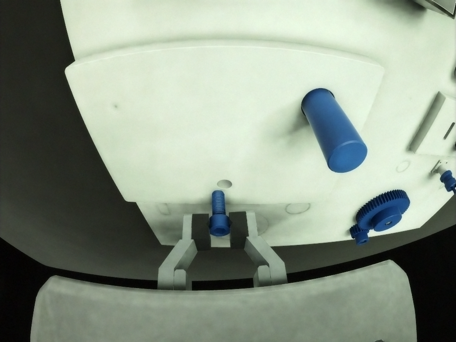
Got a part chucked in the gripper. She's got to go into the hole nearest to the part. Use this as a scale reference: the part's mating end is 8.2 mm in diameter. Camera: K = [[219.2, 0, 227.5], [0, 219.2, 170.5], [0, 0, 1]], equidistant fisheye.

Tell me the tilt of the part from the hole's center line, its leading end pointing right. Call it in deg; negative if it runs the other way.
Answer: -4.1
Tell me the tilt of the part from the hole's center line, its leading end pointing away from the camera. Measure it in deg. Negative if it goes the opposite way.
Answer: 4.7
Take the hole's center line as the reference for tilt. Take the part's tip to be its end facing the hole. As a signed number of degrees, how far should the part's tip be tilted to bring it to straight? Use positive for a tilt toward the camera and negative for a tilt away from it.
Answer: +4.7°
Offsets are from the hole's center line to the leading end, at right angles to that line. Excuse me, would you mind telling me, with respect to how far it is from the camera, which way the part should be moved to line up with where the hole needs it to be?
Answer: Nearer the camera
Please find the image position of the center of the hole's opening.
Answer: (224, 184)
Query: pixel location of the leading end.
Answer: (218, 194)
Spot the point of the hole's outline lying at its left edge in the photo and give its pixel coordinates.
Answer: (217, 184)
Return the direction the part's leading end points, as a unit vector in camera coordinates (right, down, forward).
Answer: [-0.07, -0.68, 0.73]
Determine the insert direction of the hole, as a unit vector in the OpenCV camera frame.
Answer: [0.00, -0.74, 0.67]
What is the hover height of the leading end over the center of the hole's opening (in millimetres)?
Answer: 1.1 mm
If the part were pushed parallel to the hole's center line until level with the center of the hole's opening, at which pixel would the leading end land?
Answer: (218, 192)
